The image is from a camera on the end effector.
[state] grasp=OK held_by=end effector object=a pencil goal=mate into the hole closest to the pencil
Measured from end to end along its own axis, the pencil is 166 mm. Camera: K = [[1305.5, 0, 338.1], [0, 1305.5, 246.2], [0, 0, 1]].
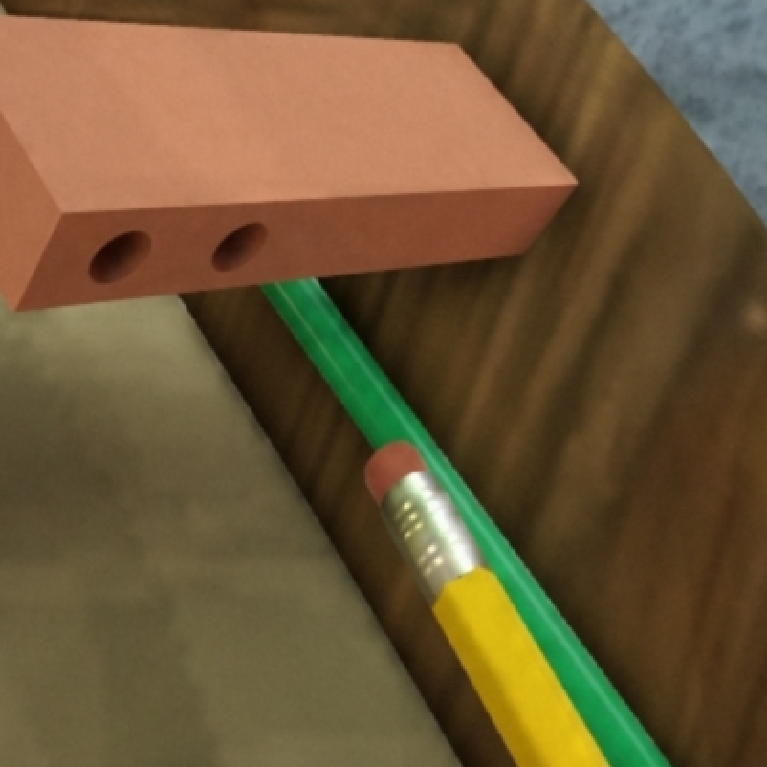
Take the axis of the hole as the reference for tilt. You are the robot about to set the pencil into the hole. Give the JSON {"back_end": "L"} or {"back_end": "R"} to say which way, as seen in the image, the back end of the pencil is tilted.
{"back_end": "L"}
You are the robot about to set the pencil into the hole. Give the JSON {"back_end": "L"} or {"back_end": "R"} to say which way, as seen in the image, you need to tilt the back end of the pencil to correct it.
{"back_end": "R"}
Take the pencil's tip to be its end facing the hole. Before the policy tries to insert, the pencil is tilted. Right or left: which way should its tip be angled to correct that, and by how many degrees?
Left, 4 degrees
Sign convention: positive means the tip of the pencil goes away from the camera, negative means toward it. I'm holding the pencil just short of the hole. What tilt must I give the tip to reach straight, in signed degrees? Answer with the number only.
-15
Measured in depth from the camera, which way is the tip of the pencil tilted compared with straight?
Away from the camera
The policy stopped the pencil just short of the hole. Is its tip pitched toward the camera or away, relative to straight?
Its tip is pitched away from the camera.
